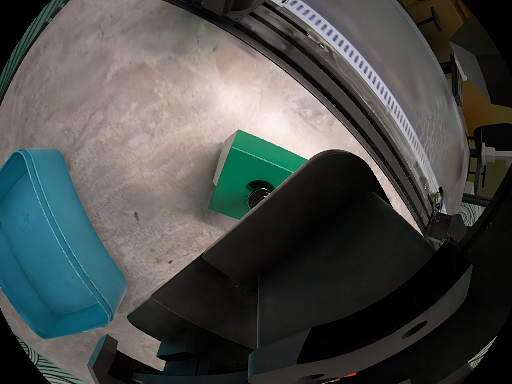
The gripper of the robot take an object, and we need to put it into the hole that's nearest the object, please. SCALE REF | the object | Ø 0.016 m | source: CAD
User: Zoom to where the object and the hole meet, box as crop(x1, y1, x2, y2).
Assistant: crop(200, 140, 300, 240)
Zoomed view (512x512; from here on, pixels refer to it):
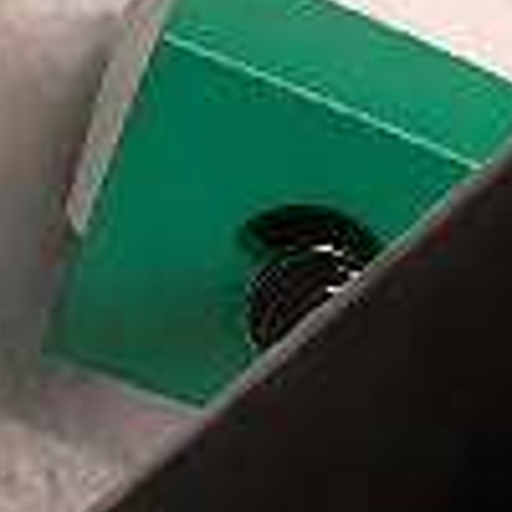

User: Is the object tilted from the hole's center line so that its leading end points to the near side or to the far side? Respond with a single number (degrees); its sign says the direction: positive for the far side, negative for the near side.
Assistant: +5

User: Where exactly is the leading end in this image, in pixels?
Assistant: (307, 292)

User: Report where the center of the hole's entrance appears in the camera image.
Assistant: (305, 273)

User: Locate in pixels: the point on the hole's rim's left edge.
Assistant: (221, 264)

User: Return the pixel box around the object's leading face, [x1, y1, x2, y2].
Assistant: [242, 237, 370, 343]

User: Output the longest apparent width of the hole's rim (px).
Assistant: 169 px

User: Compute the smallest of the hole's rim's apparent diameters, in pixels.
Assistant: 130 px

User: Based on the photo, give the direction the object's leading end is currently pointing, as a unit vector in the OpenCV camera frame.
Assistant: [-0.20, -0.57, 0.80]

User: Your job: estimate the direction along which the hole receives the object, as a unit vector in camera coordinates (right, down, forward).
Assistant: [0.08, -0.63, 0.77]

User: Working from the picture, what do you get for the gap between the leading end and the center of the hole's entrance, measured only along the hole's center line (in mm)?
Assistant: 3.4 mm

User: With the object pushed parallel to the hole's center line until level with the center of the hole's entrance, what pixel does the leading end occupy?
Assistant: (308, 273)
